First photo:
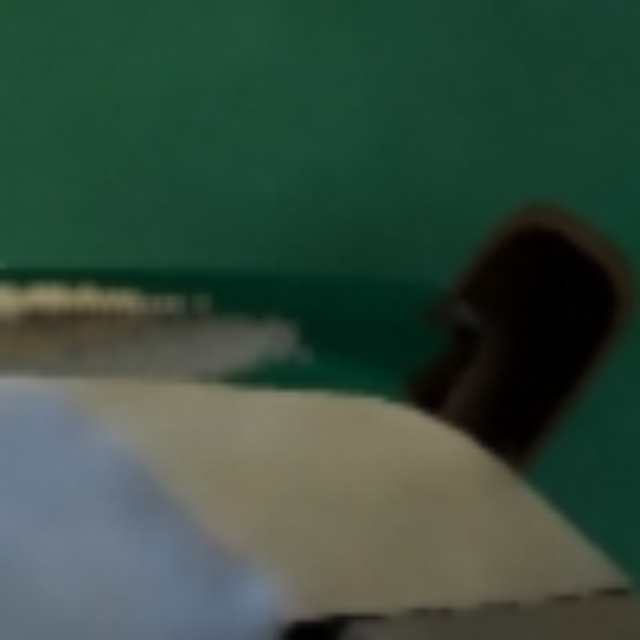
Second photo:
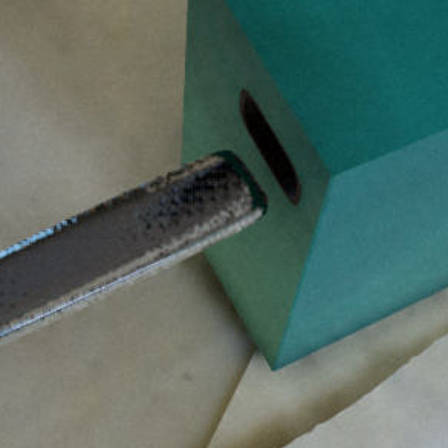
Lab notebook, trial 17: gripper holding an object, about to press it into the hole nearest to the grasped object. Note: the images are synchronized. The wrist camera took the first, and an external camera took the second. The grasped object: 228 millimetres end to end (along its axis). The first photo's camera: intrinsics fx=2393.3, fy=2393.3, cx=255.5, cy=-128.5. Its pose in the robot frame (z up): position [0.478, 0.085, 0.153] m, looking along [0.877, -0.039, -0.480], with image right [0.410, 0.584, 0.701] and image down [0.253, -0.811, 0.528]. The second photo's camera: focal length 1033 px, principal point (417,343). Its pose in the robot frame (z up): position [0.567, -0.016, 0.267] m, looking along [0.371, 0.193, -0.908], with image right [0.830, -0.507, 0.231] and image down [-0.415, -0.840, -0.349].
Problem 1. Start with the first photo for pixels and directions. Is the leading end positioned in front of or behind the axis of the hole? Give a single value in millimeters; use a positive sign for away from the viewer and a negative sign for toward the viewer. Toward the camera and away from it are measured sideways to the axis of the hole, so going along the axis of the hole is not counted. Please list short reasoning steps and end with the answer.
The first photo: leading end at (414,390), hole at (494,368)
The second photo: leading end at (253,178), hole at (269,147)
Let g be the gap along the axis, d the offset away from the first photo's camera, and s the offset downward in the first photo
s ≈ 2.3 mm
In the first photo it looks 4.7 mm out along the axis: 0.33 g + 0.94 d - 0.02 s = 4.7
In the second photo it looks 4.7 mm out along the axis: 0.95 g + 0.19 d - 0.26 s = 4.7
Solving: g = 4.9 mm, d = 3.3 mm
Final answer: 3.3
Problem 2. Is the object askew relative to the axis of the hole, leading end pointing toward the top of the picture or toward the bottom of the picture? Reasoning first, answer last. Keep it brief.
Leading end at (414,390)
10 mm back along its center line: (352,392)
If it were straight, that would be at (355,379)
The difference has a component of 13.0 px toward the bottom of the picture
At about 17.13 px/mm, that's 13.0 / 17.13 = 0.8 mm
Its rear end leans asin(0.8 / 10) = 5° that way, so its leading end points toward the top of the picture
Final answer: Up
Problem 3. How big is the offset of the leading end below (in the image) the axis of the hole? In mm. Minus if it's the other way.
2.3
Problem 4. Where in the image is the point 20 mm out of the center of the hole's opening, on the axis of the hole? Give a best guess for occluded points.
(382,343)
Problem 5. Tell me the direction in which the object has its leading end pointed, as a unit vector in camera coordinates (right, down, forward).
[0.43, 0.18, 0.88]
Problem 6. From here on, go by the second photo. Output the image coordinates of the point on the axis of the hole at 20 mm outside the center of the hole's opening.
(166,188)
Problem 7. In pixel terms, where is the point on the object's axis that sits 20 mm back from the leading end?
(152,226)
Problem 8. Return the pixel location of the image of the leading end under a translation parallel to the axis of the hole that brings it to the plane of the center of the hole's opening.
(278,168)
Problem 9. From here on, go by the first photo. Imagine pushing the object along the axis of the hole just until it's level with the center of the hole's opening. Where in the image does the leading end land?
(441,395)
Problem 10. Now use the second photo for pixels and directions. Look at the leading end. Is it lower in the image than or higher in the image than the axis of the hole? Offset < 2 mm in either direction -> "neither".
Lower
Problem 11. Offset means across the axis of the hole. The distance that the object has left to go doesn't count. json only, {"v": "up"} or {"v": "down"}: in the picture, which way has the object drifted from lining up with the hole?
{"v": "down"}
